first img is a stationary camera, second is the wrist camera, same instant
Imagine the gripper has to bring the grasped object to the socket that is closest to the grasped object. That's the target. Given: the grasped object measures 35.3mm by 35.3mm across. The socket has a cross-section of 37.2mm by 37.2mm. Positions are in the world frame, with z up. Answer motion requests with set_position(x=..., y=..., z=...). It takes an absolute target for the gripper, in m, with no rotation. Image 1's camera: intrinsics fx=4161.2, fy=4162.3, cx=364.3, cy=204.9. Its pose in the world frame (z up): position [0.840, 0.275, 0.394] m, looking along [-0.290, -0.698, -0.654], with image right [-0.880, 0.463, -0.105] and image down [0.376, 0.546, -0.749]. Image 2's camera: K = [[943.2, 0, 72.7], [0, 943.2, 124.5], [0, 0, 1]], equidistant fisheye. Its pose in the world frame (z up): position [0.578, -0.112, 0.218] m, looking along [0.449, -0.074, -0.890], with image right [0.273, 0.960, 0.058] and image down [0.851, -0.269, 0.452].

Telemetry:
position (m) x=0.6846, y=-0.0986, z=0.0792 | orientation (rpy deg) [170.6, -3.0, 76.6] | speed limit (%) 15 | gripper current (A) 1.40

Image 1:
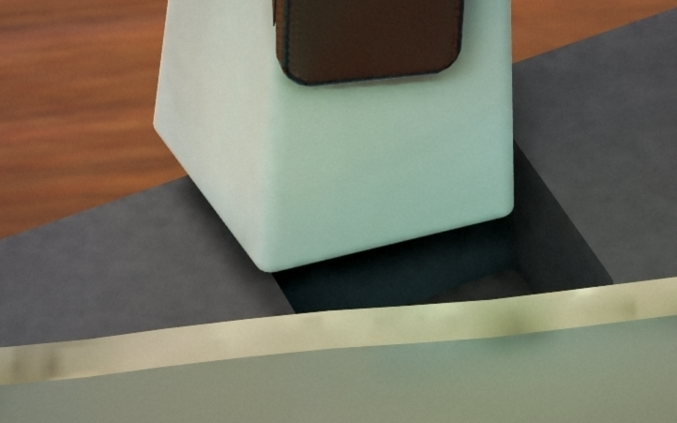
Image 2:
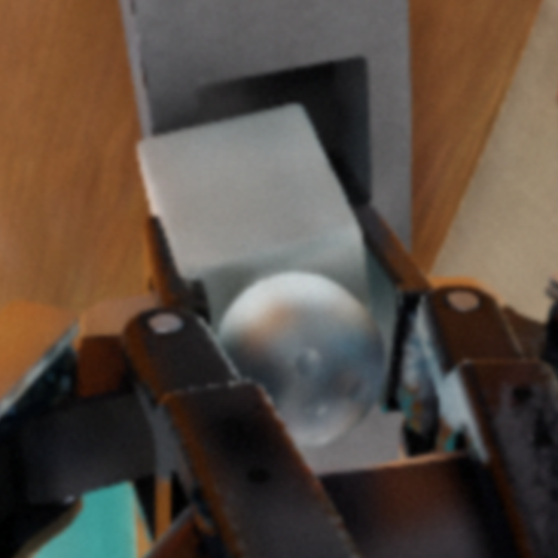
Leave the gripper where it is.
set_position(x=0.6846, y=-0.0986, z=0.0792)
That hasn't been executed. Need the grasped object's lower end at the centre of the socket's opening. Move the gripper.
set_position(x=0.6796, y=-0.0844, z=0.0744)
